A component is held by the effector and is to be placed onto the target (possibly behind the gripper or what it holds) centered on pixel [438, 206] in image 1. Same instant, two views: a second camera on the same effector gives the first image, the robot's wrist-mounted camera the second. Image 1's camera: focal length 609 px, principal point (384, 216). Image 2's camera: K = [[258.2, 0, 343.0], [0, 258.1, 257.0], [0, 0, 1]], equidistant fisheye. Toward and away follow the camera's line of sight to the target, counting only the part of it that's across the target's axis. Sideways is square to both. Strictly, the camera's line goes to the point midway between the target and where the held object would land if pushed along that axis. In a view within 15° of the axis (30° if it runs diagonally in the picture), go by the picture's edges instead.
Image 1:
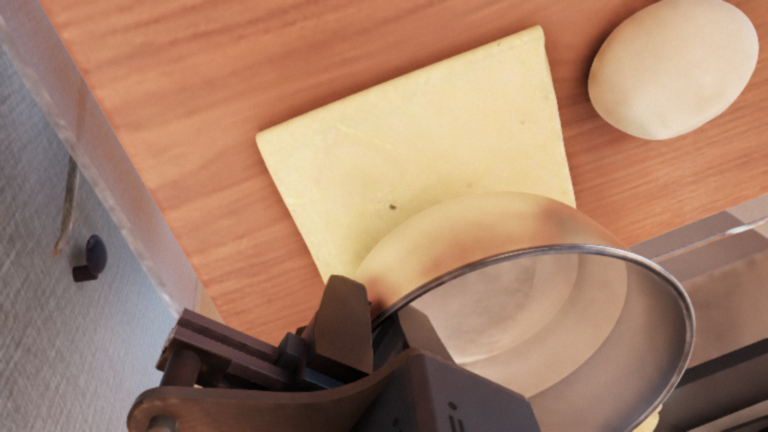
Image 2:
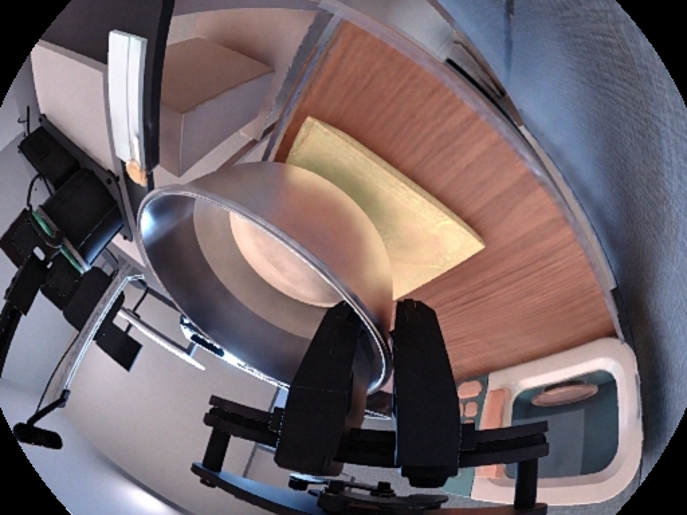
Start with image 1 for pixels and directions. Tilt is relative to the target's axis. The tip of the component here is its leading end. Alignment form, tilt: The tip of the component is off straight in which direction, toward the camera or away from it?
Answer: The tip is off straight by 6° toward the camera.

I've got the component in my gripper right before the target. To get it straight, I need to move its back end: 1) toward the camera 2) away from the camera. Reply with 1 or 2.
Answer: 1

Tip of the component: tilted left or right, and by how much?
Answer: Right by 6°

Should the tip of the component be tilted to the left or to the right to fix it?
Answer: The tip should be tilted to the left.

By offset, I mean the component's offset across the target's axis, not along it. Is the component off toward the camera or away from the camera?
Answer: away from the camera
